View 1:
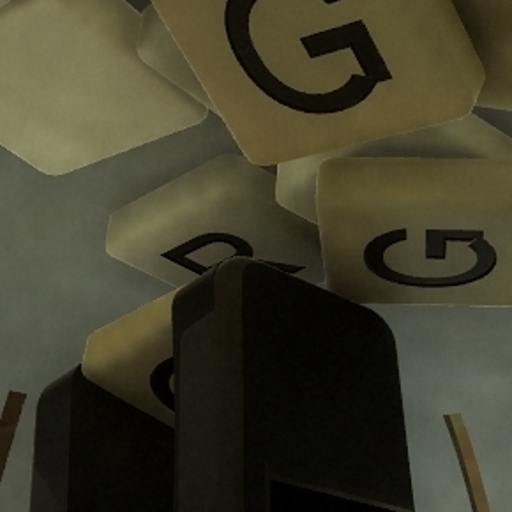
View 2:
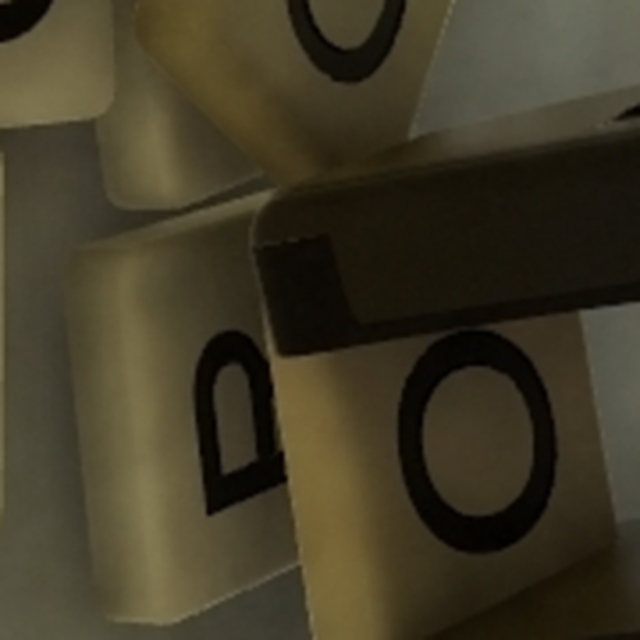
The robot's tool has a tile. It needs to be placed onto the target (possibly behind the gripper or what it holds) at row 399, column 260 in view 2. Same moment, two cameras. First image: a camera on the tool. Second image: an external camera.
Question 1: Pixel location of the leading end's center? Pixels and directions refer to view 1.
(220, 349)

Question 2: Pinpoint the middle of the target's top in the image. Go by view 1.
(232, 261)

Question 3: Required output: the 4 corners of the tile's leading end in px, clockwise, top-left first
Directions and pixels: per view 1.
(82, 334), (227, 258), (357, 364), (214, 427)

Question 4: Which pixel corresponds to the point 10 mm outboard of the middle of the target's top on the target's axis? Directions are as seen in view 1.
(221, 355)

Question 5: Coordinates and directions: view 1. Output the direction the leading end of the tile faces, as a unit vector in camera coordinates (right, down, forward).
[0.06, -0.69, 0.72]

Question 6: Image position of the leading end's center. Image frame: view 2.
(414, 443)

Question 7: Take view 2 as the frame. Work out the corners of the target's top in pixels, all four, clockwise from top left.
(125, 250), (346, 183), (381, 534), (165, 635)

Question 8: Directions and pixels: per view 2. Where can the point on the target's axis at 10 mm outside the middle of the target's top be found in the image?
(423, 405)

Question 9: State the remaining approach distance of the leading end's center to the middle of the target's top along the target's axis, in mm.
8 mm

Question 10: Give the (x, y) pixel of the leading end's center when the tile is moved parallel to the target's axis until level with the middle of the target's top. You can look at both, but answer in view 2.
(283, 437)

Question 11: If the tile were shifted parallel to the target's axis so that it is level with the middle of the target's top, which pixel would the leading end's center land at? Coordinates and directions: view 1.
(228, 275)

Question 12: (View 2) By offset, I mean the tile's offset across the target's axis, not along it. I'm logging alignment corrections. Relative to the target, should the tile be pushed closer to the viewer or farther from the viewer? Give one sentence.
It should be pushed closer to the viewer.

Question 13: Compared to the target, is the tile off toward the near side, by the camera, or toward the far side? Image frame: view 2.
Toward the far side, 2 mm.

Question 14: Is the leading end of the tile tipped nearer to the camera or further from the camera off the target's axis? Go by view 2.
further

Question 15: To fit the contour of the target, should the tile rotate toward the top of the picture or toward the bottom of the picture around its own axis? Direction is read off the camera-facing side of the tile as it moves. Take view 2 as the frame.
down

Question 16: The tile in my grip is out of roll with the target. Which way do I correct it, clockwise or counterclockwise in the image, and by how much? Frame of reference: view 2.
Counterclockwise, by 4°.

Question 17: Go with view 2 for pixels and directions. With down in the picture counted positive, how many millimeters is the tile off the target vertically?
2 mm

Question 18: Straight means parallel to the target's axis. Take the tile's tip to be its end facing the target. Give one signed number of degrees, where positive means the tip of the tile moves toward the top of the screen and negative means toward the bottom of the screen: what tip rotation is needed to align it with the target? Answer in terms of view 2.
6

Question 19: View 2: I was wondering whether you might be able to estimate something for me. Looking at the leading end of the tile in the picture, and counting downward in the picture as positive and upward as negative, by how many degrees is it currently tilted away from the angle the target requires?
+6°

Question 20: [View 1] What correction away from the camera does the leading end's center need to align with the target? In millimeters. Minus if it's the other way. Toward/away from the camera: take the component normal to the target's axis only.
-3

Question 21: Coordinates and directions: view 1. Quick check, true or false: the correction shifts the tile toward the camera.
True

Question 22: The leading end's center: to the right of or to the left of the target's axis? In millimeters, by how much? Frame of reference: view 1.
0 mm
